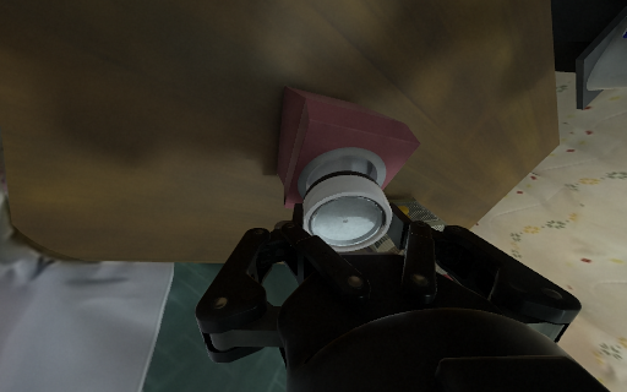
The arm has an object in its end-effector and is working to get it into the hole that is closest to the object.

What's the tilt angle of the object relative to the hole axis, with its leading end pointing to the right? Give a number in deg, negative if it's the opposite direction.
1

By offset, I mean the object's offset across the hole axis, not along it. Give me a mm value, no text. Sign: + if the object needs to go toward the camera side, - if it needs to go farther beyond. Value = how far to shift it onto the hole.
-7.4

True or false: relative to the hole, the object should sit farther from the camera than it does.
True

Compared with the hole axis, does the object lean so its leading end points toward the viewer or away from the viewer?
away

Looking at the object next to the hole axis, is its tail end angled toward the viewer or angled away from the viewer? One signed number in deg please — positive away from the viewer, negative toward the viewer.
-11
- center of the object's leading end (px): (342, 203)
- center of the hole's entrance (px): (341, 183)
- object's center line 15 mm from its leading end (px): (344, 215)
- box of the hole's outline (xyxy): [306, 155, 377, 205]
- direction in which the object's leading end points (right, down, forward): [-0.03, -0.64, 0.77]
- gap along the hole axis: 29.1 mm
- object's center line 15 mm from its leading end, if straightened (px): (345, 217)
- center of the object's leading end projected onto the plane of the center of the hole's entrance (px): (336, 180)
